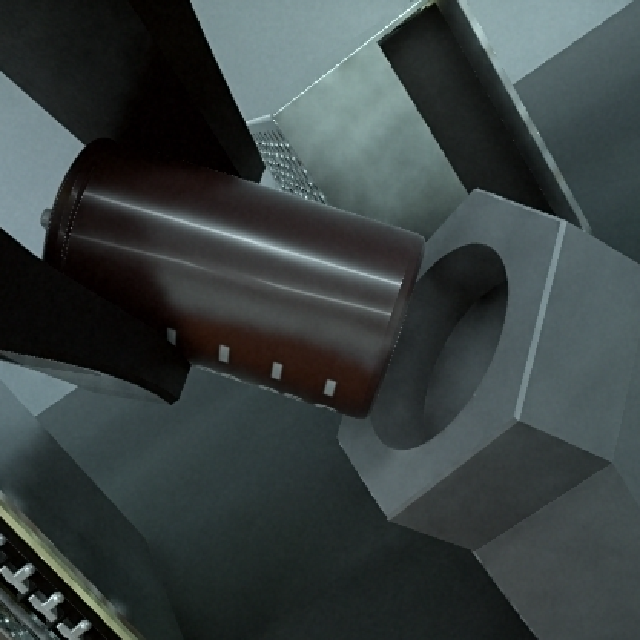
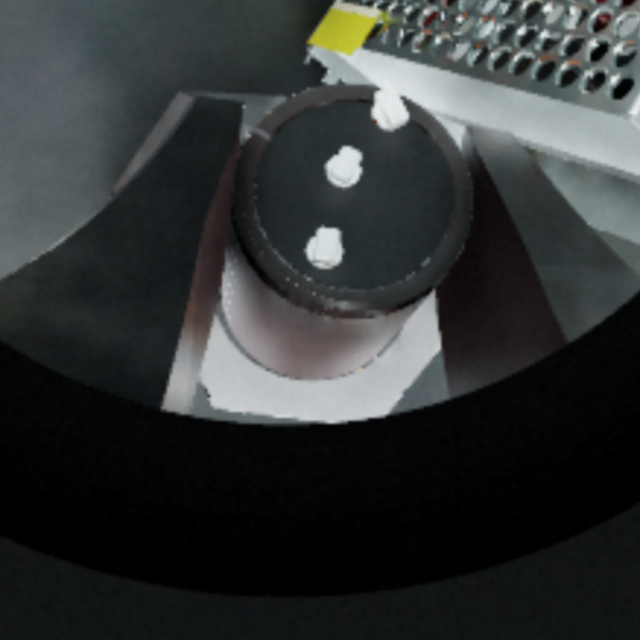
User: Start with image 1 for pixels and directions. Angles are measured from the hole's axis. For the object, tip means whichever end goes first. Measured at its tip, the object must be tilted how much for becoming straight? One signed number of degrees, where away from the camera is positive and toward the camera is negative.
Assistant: +24.7°
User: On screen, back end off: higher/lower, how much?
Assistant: Lower, 7.5°
